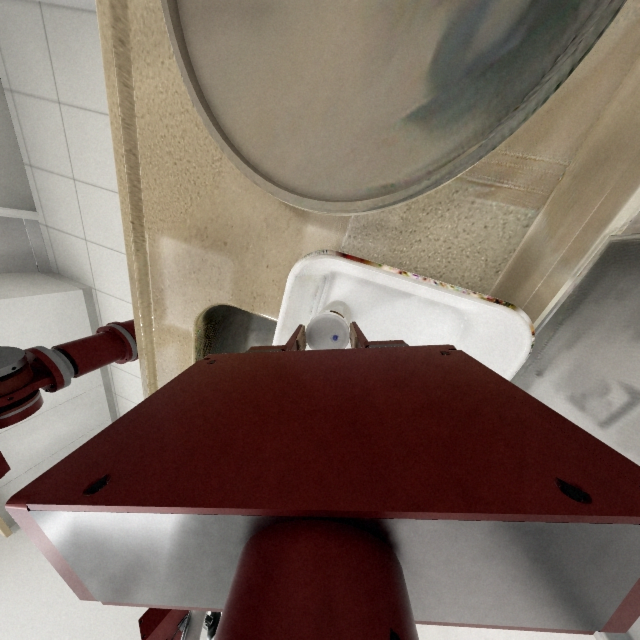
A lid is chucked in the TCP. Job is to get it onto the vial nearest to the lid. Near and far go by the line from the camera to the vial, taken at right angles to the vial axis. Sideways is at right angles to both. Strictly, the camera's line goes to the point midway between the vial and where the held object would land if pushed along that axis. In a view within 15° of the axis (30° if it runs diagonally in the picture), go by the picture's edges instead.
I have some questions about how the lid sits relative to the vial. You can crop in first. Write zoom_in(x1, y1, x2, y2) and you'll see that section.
zoom_in(280, 280, 380, 380)
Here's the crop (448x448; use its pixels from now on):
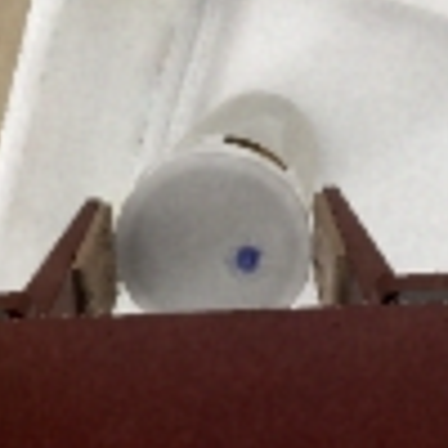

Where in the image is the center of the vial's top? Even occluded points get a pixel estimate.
[226, 210]

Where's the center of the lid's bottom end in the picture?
[213, 237]

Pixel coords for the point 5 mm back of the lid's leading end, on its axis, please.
[212, 244]

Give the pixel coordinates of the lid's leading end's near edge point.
[255, 151]

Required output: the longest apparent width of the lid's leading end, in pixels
194

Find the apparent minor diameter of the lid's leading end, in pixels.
183

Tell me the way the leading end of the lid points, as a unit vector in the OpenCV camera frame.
[0.06, -0.25, 0.97]

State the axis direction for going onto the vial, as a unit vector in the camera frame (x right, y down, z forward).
[0.23, -0.31, 0.92]

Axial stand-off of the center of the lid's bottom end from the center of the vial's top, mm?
Unclear at this size: roughly 0 to 21 mm. A closer look would settle it.

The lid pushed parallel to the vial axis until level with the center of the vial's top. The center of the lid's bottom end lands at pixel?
[227, 209]

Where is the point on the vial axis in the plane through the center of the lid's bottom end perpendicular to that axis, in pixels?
[212, 237]

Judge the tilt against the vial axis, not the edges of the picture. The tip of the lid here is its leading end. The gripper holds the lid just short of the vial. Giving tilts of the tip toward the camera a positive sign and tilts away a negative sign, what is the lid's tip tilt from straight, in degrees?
-8°

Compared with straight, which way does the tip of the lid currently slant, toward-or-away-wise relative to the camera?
Away from the camera
